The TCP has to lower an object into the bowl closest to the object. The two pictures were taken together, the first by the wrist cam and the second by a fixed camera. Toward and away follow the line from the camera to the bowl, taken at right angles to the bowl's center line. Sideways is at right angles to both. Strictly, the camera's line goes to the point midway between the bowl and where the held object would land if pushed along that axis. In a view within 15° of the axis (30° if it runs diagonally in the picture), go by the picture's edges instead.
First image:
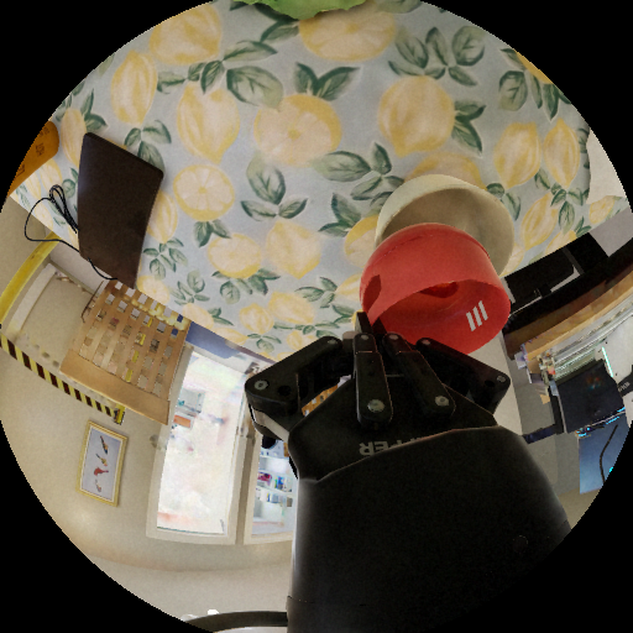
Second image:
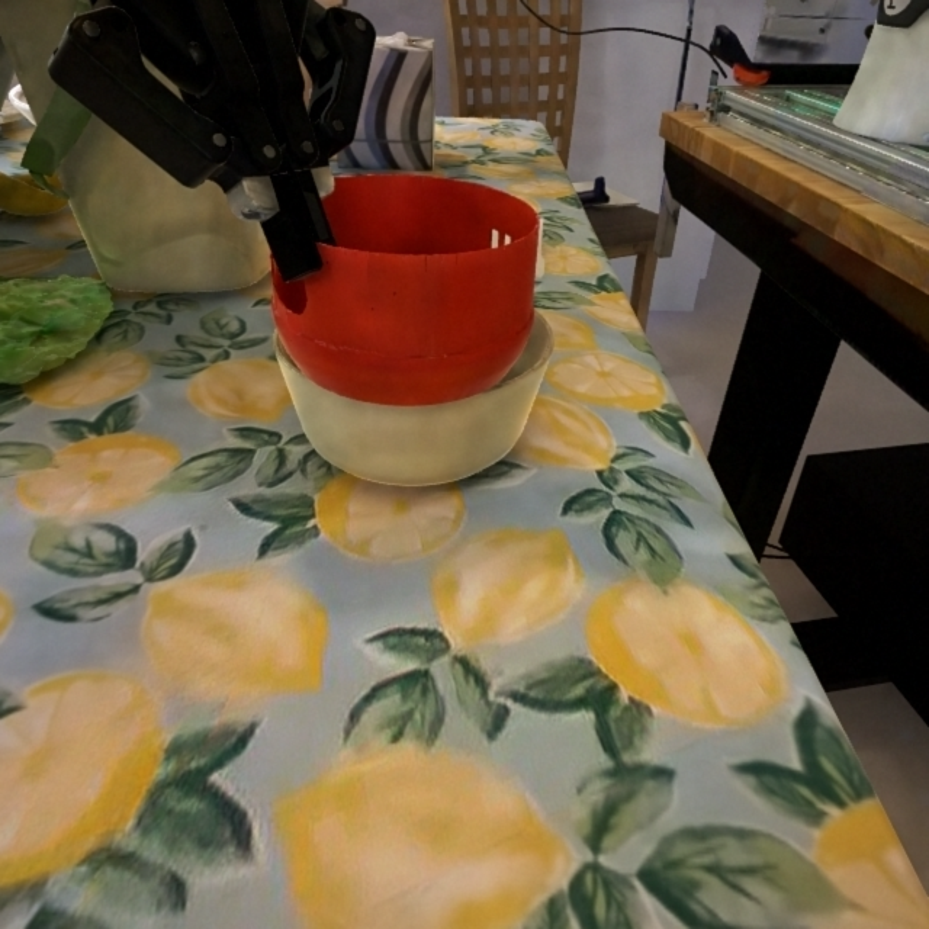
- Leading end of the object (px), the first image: (421, 271)
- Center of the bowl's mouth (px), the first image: (449, 258)
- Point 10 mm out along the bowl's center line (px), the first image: (452, 265)
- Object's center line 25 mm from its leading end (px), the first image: (428, 291)
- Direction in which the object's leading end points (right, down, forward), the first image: [0.06, -0.81, 0.58]
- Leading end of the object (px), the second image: (404, 351)
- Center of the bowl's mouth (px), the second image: (415, 330)
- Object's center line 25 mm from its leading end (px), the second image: (404, 303)
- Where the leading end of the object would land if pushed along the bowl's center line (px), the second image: (404, 355)
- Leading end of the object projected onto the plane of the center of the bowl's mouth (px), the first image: (421, 269)
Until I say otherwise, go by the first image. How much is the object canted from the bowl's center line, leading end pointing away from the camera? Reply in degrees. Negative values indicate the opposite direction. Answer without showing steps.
-1
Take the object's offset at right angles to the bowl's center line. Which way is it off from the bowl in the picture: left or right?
Left
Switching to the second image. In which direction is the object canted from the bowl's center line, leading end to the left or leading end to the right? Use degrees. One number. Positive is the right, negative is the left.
-1
